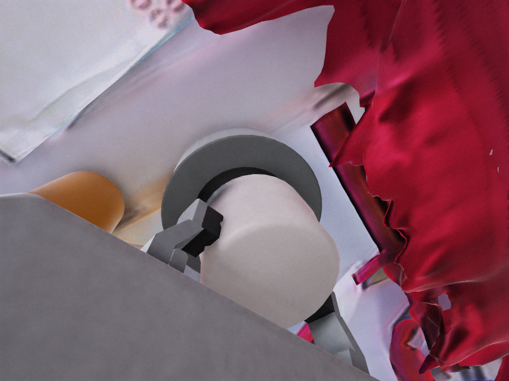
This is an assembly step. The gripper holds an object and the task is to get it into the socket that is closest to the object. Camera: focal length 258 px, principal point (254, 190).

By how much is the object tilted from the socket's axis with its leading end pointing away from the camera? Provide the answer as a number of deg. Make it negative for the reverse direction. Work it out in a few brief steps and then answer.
If it were straight, the object would be seen about 29° from end-on
It's seen about 31° from end-on
Its tail end leans 31 - 29 = 2° further from the camera, so its leading end points nearer to the camera
Answer: -2
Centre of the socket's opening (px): (245, 216)
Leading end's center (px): (254, 225)
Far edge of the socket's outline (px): (257, 257)
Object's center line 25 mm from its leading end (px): (261, 246)
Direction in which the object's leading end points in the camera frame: [-0.17, -0.37, 0.91]
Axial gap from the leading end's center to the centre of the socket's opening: 19.2 mm
